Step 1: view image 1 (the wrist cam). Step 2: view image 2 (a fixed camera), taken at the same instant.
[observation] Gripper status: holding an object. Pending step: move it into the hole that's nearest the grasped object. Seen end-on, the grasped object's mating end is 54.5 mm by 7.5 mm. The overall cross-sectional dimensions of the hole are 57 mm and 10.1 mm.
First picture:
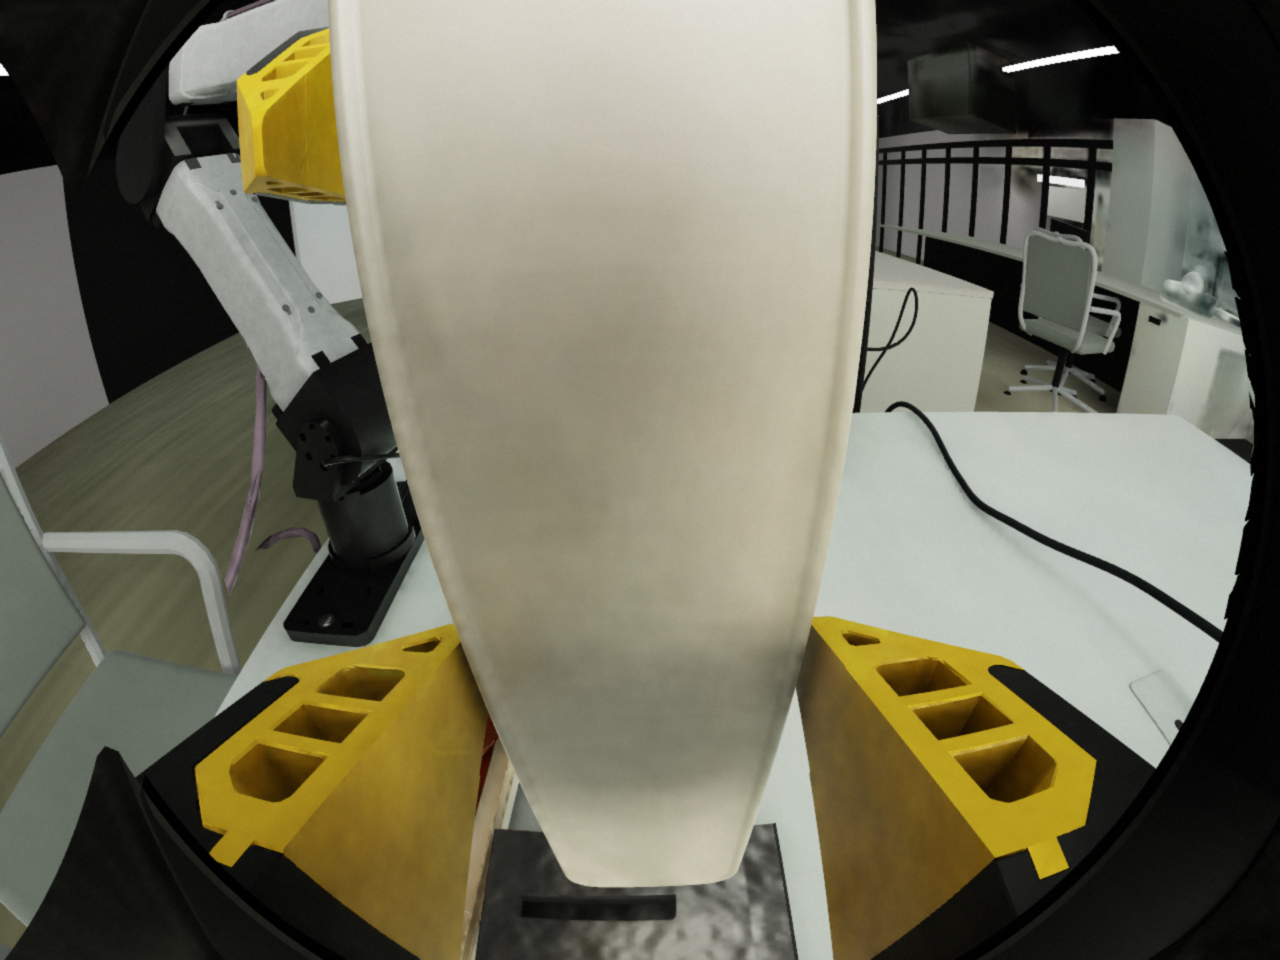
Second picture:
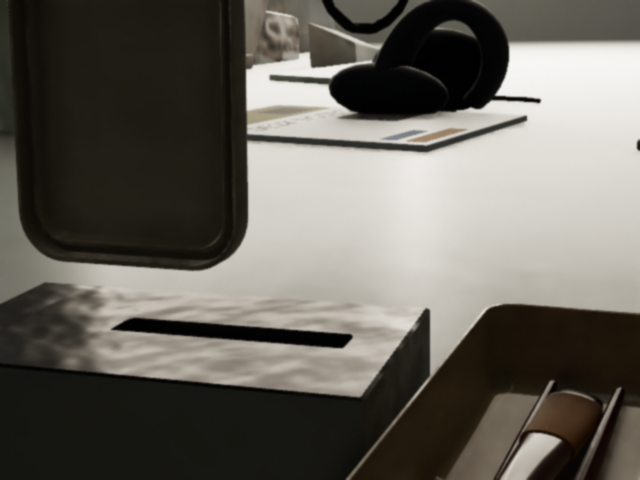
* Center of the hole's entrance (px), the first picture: (594, 907)
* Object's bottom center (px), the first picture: (651, 877)
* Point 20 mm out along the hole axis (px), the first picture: (588, 890)
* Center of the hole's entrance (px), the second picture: (230, 332)
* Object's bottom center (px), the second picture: (134, 263)
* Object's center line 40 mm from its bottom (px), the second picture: (128, 86)
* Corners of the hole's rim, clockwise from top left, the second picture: (109, 329), (129, 317), (355, 334), (343, 348)
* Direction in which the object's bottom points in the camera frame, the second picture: [0.00, 0.98, 0.17]
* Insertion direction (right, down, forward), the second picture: [0.02, 0.97, 0.23]
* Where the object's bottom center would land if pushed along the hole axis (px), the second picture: (139, 333)
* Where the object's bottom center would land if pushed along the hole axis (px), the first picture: (652, 892)

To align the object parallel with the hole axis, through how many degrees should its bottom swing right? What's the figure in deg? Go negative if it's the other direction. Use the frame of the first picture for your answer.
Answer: -1

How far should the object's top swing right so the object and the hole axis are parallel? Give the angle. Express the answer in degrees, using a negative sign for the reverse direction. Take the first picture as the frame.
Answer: 1

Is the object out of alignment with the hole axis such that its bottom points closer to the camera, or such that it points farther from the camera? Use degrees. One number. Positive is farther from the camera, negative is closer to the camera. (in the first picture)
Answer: 3

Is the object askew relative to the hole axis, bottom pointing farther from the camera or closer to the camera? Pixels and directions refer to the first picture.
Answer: Farther

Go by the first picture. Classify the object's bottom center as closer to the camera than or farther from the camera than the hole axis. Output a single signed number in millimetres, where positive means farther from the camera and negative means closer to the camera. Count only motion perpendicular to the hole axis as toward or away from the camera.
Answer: 2.2

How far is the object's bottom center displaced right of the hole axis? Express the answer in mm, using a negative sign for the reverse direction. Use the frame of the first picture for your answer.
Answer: 21.1

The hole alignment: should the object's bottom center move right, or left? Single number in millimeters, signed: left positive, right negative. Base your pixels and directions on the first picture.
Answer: 21.1
